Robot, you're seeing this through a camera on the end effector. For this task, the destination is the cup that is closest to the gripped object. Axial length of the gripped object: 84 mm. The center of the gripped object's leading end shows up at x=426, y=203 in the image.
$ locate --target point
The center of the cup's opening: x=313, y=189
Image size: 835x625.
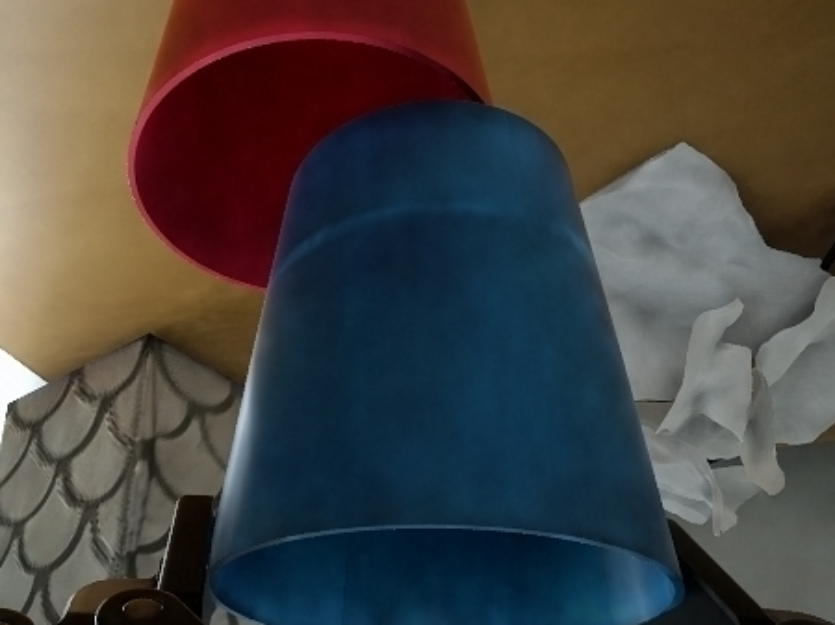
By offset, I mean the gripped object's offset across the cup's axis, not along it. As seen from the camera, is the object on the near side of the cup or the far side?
far
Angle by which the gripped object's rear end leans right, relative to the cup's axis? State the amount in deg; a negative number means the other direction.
-1
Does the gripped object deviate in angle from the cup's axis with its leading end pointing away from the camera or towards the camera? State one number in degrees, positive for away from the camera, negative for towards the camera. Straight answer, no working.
-1
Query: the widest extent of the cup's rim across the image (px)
363 px
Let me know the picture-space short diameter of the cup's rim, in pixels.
253 px
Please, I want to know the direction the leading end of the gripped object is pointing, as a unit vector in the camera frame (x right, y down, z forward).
[0.06, -0.91, 0.41]
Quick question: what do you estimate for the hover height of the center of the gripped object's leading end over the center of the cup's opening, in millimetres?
2.2 mm
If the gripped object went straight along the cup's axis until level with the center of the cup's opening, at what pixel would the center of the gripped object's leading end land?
x=425, y=194
